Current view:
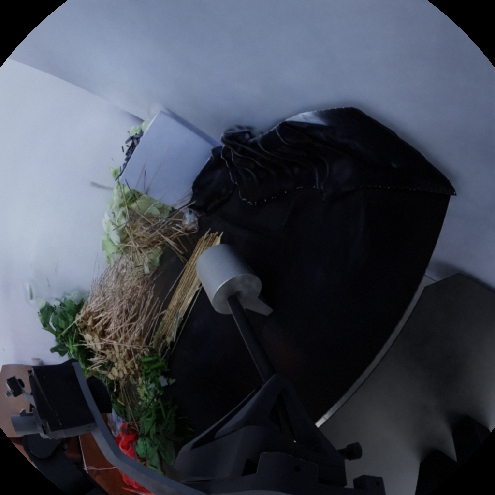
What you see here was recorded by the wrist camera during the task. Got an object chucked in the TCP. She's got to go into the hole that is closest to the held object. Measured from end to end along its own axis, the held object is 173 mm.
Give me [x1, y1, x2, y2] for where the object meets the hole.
[180, 250, 280, 350]
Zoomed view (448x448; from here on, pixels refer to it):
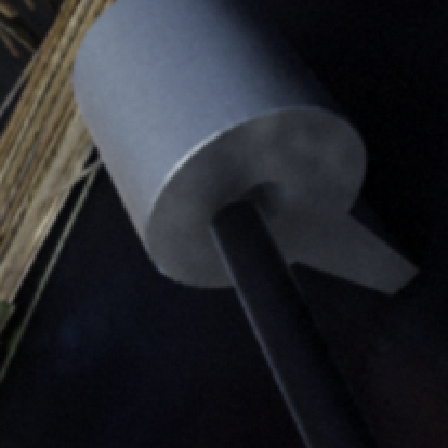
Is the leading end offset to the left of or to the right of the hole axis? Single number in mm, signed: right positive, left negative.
-6.8
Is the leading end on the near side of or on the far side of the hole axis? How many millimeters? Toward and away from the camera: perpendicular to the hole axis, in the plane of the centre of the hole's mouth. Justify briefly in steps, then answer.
Leading end at (235, 221), hole at (261, 204)
Gap along the axis ≈ 5.7 mm
Pushed straight in, it lands at (225, 204)
Its miss has a component of 19.1 px to the near side
Scale that way ≈ 2.71 px/mm
Offset = 19.1 / 2.71 = 7.0 mm
So: Near side, 7.0 mm
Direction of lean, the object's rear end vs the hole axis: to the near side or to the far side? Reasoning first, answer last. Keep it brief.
Leading end at (235, 221)
50 mm back along its center line: (320, 401)
If it were straight, that would be at (344, 394)
The difference has a component of 5.7 px to the near side
At about 2.24 px/mm, that's 5.7 / 2.24 = 2.5 mm
Its rear end leans asin(2.5 / 50) = 3° that way, so its leading end points to the far side
So: Near side
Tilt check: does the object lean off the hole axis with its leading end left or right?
Right
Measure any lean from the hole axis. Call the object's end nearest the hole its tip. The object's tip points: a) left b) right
b
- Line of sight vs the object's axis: 50°
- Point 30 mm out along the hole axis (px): (321, 297)
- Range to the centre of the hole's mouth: 22.0 cm
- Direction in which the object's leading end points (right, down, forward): [-0.36, -0.52, 0.77]
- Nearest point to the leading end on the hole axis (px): (271, 221)
